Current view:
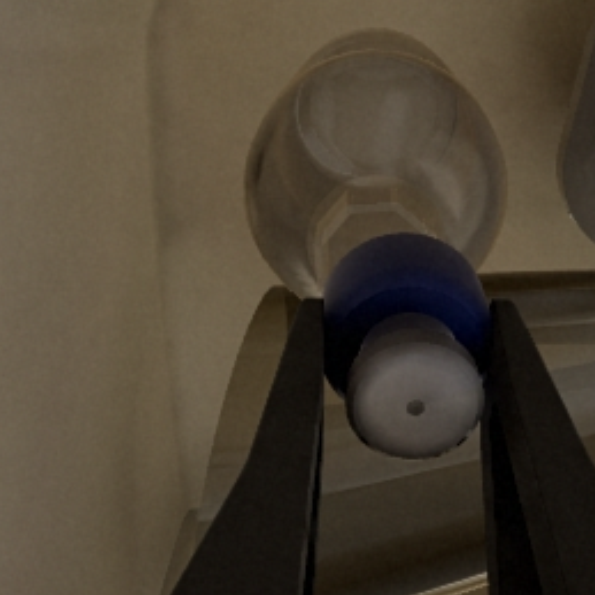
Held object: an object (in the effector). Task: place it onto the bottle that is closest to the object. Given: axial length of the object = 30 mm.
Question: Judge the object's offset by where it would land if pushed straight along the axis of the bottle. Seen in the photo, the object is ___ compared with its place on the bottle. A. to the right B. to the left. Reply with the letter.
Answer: A
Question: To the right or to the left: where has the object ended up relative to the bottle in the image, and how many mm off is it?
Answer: To the right, 3.8 mm
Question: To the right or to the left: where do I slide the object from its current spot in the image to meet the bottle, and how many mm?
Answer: To the left, 3.8 mm
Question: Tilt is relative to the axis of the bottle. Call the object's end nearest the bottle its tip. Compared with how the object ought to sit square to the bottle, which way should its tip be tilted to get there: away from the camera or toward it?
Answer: Away from the camera
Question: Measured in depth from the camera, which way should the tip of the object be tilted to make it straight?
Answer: Away from the camera
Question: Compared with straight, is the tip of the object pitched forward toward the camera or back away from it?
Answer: The tip is pitched forward toward the camera.
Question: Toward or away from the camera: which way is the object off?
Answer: Away from the camera
